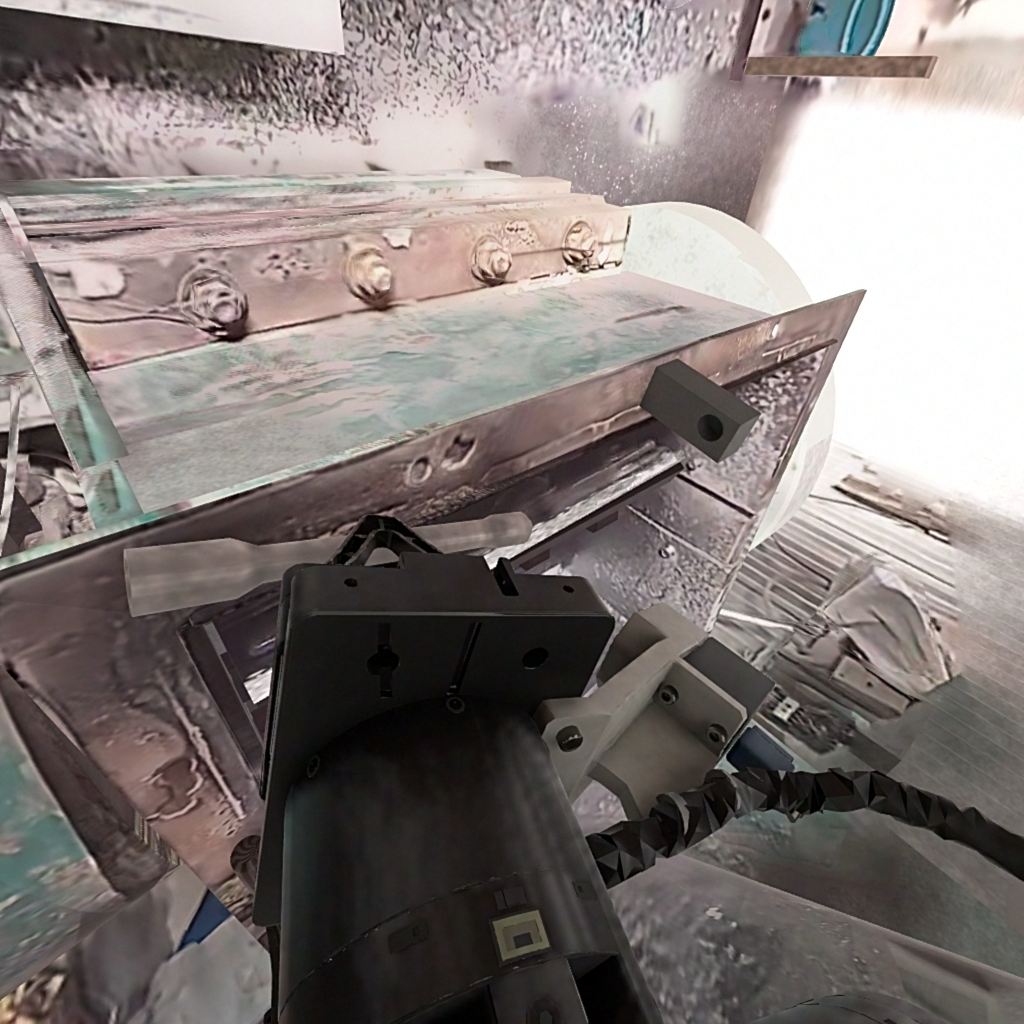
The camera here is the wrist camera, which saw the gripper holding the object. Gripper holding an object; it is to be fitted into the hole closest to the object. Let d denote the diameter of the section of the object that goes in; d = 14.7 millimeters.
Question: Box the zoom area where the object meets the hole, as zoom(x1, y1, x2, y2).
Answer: zoom(360, 310, 820, 770)
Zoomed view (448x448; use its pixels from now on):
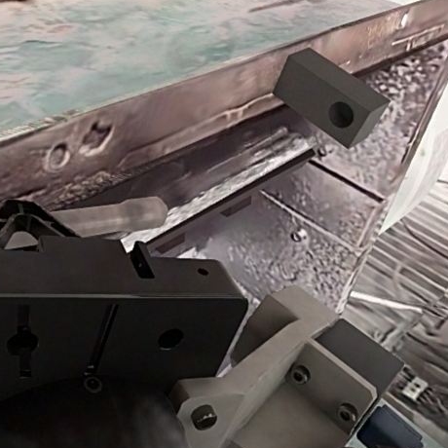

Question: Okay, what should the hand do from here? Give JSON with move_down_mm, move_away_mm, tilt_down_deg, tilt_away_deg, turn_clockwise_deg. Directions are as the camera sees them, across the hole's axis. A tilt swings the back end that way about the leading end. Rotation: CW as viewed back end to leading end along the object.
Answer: {"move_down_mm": 0.2, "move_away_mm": 0.2, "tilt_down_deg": 15, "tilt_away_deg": 10, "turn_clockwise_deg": 0}
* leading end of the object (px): (160, 211)
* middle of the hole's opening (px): (340, 115)
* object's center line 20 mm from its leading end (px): (127, 216)
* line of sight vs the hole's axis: 35°
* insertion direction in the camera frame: [0.75, -0.38, 0.54]
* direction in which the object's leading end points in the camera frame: [0.76, -0.08, 0.65]
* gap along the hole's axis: 156 mm
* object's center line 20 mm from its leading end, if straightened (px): (128, 229)
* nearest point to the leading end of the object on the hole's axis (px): (160, 212)
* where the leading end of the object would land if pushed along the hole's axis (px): (340, 114)
